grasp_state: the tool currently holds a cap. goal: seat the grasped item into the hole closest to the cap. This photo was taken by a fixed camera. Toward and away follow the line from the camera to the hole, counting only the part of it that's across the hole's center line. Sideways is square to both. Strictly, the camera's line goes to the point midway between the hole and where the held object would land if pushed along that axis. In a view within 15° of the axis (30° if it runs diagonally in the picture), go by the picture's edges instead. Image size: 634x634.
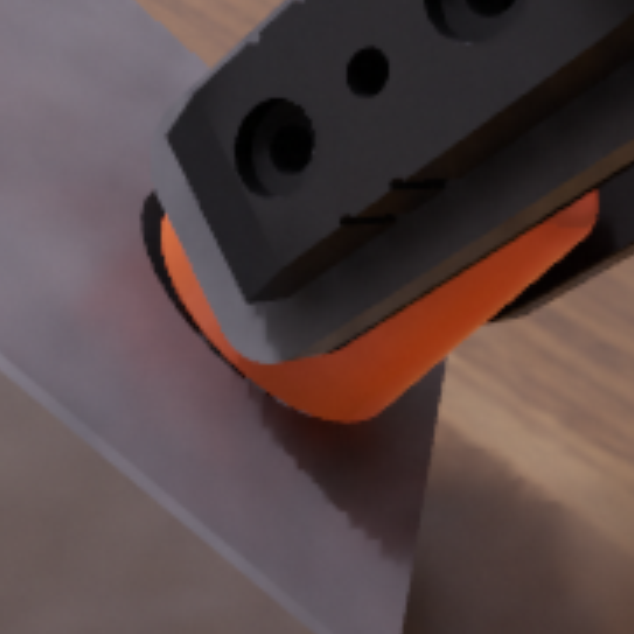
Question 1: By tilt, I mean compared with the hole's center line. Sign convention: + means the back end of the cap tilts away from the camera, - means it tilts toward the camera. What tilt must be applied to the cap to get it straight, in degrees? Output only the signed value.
+3
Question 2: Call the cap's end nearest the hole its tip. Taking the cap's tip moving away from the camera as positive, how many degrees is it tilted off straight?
3°
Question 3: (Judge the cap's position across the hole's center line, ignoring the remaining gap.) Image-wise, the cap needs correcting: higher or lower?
Higher
